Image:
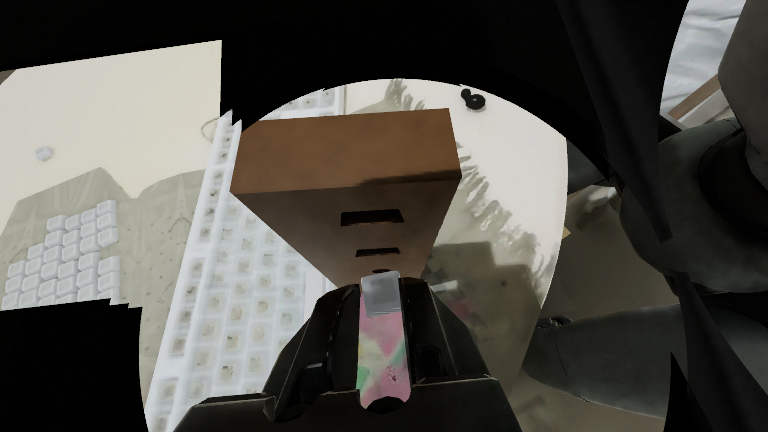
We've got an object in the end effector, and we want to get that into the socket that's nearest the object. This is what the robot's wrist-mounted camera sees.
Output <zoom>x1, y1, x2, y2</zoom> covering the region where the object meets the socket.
<zoom>310, 220, 410, 320</zoom>
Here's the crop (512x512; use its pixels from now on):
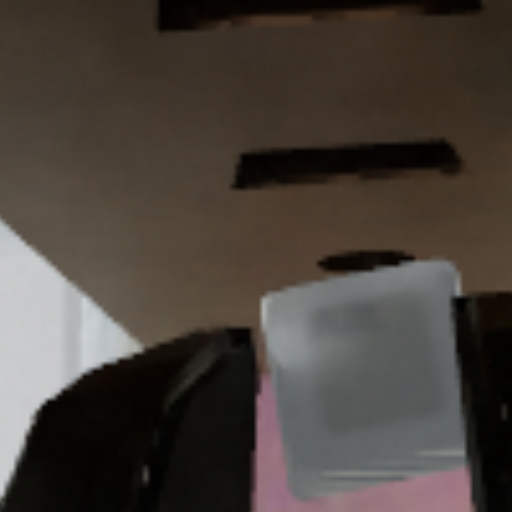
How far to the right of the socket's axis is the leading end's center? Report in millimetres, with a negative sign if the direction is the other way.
0
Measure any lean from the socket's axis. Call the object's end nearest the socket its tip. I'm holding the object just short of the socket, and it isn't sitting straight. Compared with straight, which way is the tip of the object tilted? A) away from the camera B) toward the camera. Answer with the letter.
A
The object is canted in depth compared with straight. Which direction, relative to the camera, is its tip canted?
Away from the camera
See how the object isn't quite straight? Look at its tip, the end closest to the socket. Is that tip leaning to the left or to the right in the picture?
Left
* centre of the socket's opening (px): [347, 164]
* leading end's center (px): [354, 267]
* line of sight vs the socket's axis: 73 degrees
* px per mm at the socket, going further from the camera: 3.5
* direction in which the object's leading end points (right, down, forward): [-0.19, -0.87, 0.45]
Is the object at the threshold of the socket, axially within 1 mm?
no
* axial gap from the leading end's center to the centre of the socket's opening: 8 mm
